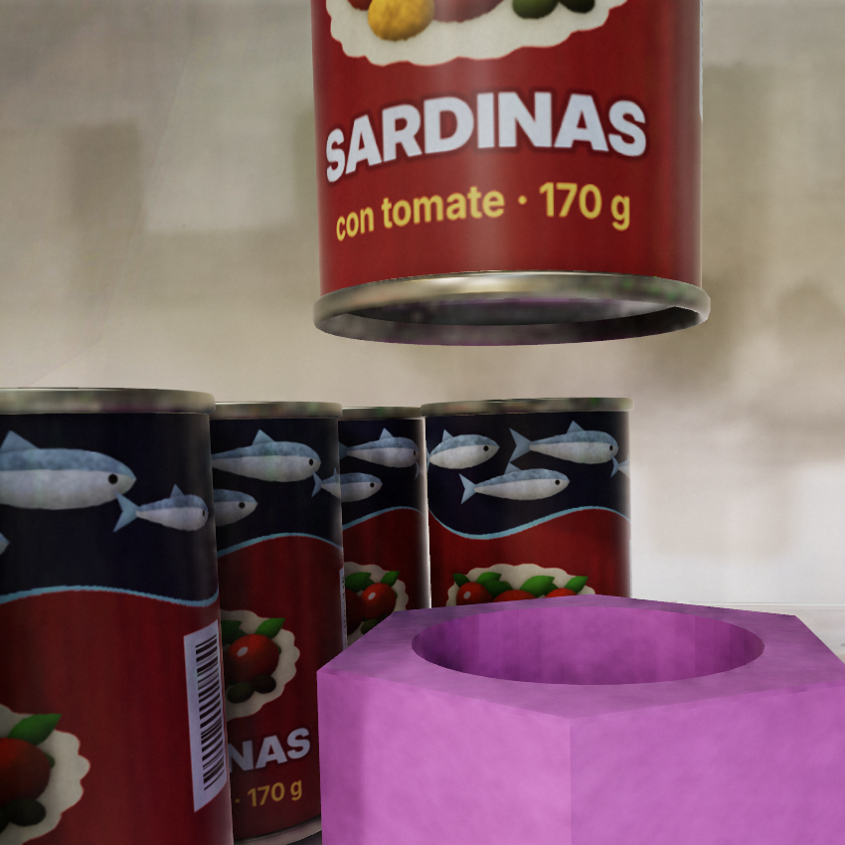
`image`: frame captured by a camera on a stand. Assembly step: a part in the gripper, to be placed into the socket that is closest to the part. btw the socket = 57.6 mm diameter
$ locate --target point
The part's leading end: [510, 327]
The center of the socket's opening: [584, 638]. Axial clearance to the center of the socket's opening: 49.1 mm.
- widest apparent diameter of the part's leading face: 397 px
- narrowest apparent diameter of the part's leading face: 47 px
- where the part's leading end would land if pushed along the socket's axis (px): [515, 669]
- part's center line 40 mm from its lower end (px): [506, 33]
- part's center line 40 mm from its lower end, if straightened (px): [505, 34]
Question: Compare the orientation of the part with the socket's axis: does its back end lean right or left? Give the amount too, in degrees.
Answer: 0 deg
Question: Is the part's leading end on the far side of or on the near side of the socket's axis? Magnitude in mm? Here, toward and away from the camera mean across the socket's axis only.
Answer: near side, 20.4 mm
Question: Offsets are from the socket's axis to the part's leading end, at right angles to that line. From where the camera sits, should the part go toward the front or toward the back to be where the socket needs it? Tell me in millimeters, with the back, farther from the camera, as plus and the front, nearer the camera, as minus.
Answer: +20.4 mm
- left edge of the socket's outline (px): [413, 638]
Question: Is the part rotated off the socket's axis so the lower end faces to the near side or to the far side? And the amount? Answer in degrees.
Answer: far side, 1 deg
